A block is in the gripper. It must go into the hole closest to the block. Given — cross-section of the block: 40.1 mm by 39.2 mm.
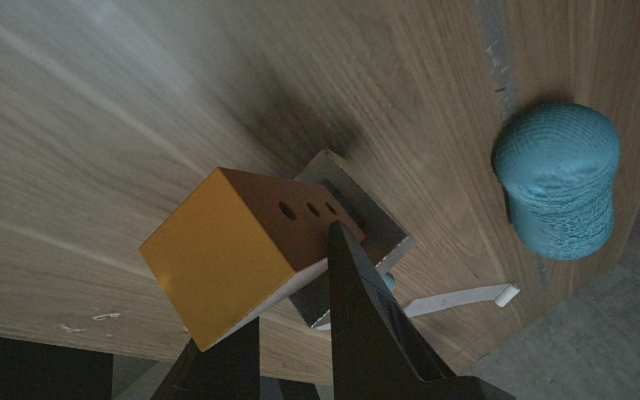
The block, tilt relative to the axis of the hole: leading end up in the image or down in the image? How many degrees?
up, 10°
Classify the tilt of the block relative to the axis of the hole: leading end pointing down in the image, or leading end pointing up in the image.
up
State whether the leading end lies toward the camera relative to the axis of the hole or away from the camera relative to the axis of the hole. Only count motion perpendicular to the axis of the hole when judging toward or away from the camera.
toward
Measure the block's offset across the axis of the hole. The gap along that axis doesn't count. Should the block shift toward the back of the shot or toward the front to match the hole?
Toward the back
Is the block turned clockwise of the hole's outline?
Yes.
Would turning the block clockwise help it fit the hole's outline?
No.
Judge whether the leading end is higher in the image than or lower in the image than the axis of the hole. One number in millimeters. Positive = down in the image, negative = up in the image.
+6
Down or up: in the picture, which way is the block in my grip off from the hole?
down
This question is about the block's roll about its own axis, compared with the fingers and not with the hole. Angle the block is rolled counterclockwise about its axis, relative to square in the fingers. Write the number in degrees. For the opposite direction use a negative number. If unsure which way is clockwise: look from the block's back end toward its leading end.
+15
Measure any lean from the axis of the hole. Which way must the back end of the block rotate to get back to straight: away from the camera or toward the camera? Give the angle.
Away from the camera, 8°
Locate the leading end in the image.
[320, 231]
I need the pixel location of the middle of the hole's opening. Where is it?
[322, 221]
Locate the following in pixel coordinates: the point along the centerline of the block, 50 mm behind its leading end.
[285, 240]
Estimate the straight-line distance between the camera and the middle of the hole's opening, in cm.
20.3 cm
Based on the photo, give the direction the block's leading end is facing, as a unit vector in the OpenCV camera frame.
[0.32, 0.01, 0.95]
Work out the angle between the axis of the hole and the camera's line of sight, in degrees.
24°
